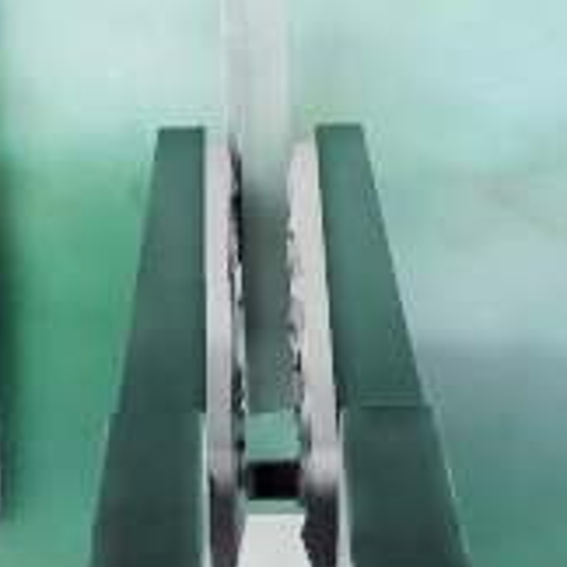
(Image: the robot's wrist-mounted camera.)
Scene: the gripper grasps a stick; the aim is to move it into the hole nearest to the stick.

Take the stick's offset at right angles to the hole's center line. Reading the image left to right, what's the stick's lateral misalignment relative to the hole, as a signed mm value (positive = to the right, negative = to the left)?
-1.6 mm
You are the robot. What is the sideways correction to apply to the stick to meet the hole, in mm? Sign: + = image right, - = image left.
+1.6 mm
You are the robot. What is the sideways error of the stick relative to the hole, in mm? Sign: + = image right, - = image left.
-1.6 mm
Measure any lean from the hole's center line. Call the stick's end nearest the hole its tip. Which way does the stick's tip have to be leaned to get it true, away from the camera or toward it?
Toward
